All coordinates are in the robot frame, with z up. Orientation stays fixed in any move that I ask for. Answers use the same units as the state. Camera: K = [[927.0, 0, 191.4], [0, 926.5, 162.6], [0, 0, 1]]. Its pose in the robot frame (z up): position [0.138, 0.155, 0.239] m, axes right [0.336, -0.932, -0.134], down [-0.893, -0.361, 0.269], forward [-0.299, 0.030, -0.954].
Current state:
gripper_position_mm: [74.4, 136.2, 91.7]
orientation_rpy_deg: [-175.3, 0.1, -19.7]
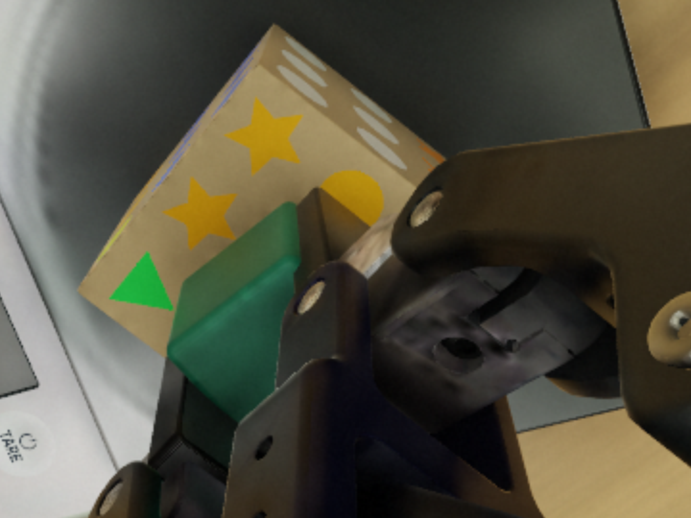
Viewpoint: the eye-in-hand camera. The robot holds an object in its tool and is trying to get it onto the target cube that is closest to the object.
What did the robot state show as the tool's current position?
[74.4, 136.2, 91.7]
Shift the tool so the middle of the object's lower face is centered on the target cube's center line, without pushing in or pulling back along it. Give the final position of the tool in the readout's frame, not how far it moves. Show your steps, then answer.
Now at [74.4, 136.2, 91.7]
Move by [0.0, -0.2, 0.0]
x: 74.4 + 0.0 = 74.4
y: 136.2 - 0.2 = 136.0
z: 91.7 + 0.0 = 91.7
=> [74.4, 136.0, 91.7]
